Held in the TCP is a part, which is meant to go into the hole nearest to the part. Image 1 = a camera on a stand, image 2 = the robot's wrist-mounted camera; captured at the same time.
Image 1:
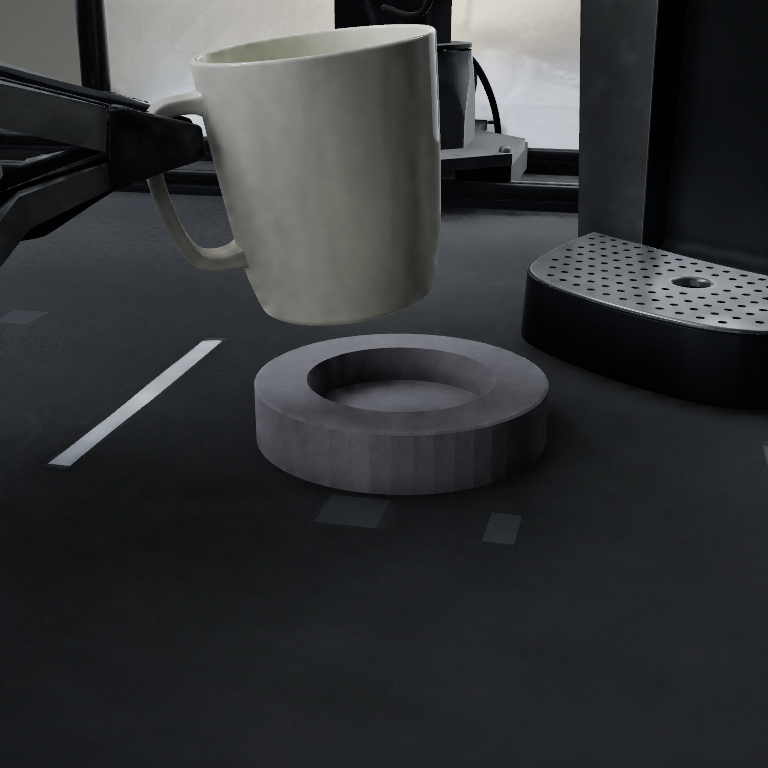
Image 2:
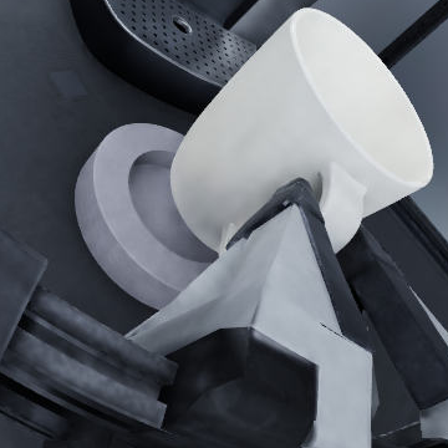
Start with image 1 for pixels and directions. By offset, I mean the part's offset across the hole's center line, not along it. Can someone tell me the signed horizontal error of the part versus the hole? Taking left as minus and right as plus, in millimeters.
-19.2 mm
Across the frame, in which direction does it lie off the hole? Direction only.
left
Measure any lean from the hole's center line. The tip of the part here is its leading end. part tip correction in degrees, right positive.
-7
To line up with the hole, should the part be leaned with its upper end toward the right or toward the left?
Its upper end should be leaned toward the right.
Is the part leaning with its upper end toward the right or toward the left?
Its upper end is leaning toward the left.
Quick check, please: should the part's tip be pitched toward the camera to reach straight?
Yes
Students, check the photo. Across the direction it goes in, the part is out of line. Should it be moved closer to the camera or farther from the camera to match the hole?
Farther
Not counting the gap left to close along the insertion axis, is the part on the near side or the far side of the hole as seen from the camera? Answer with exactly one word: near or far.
near
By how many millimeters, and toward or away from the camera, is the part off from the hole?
9.0 mm toward the camera.
